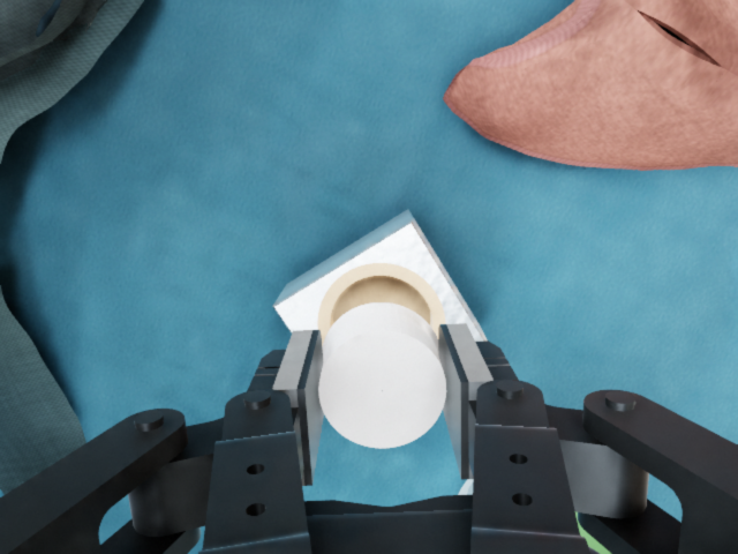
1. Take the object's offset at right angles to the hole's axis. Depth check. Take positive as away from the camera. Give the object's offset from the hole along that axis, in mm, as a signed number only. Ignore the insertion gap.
-1.9
